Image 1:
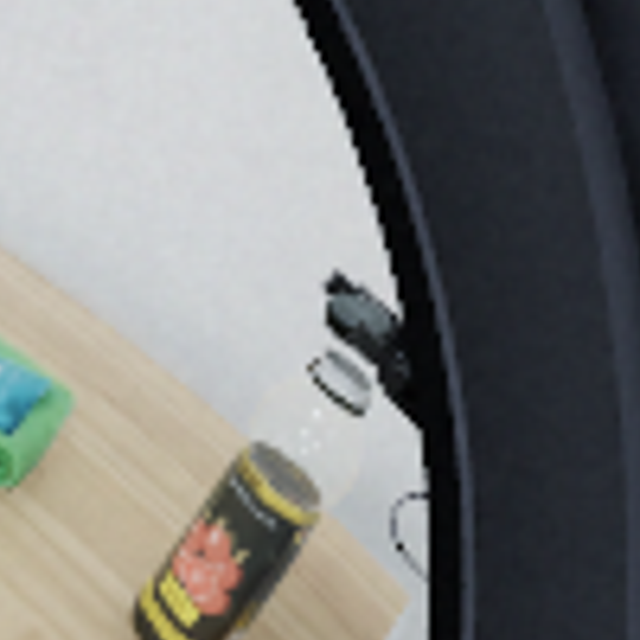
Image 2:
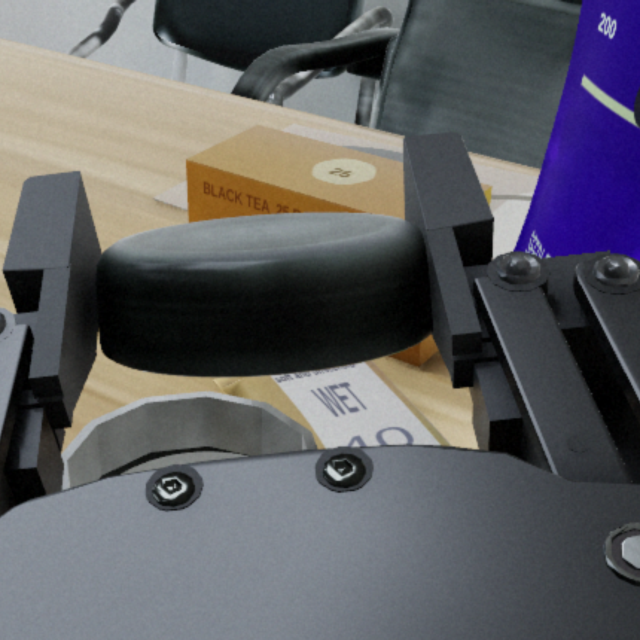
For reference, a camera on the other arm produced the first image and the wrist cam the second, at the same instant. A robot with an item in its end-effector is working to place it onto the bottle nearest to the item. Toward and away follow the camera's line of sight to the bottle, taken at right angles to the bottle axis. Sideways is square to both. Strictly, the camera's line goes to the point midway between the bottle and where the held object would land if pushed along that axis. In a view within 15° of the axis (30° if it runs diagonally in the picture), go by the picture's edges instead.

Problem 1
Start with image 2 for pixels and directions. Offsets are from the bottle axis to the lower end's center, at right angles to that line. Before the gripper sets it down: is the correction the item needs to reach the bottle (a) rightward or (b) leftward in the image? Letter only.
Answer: b

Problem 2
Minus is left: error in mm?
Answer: 10.4 mm

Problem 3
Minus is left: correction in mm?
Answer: -10.4 mm

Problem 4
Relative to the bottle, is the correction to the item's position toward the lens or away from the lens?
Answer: Toward the lens

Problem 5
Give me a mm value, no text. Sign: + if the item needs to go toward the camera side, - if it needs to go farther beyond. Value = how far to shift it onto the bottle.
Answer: 1.7

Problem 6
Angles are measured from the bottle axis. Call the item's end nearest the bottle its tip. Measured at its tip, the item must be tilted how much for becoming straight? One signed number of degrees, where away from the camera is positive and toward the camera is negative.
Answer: +18.2°

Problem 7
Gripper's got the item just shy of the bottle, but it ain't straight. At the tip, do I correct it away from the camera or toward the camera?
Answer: Away

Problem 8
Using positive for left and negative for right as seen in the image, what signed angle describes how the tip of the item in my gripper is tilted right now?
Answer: -3.2°
